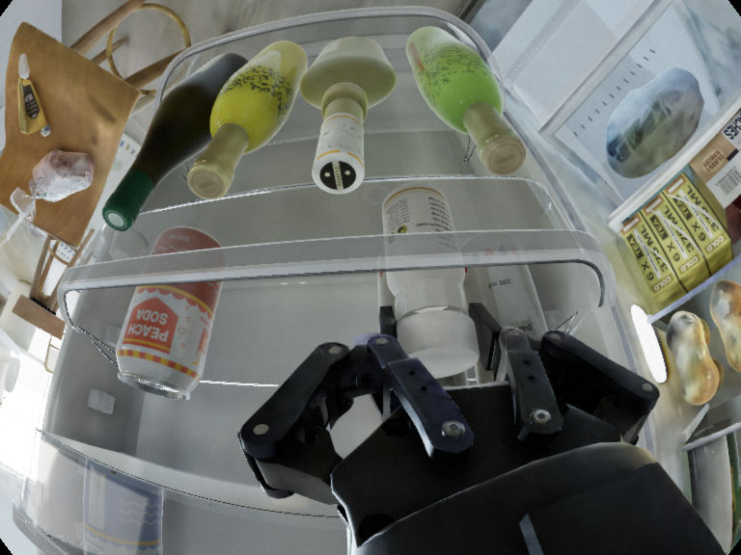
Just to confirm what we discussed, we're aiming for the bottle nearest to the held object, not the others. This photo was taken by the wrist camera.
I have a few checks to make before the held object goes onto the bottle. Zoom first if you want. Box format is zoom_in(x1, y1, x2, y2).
zoom_in(370, 290, 490, 410)
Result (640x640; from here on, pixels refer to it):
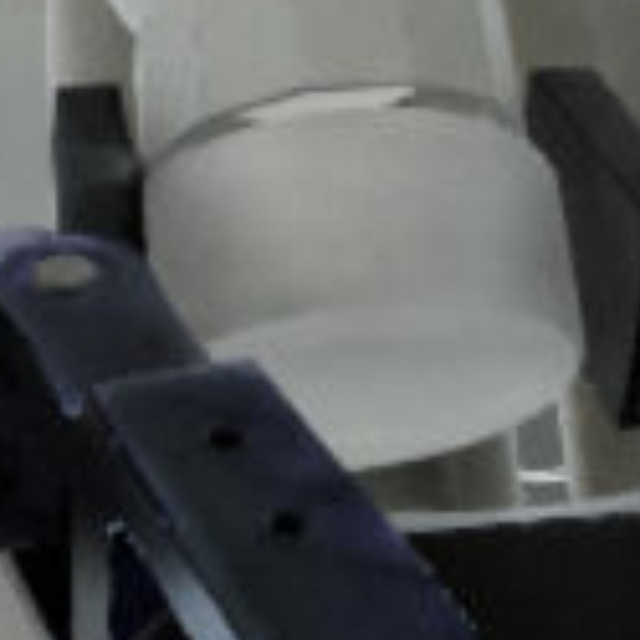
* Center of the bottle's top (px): (334, 175)
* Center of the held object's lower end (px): (336, 223)
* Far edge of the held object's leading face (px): (347, 314)
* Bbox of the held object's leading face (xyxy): [113, 104, 557, 317]
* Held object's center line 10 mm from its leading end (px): (347, 315)
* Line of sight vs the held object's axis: 62.8°
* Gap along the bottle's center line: 3 mm
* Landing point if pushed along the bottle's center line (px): (333, 192)
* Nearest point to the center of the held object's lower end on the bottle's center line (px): (338, 207)

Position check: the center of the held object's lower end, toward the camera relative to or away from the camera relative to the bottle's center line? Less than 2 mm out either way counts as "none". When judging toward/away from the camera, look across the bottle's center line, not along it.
Away

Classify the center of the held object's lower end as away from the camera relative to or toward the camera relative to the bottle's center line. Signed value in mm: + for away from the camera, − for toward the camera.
+4

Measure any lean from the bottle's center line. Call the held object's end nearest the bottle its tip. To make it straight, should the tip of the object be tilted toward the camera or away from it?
The tip should be tilted 4.6° toward the camera.

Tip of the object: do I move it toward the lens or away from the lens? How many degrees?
Toward the lens, 4.6°

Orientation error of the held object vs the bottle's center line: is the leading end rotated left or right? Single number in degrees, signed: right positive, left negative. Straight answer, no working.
-0.4
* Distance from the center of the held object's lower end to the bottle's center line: 4 mm
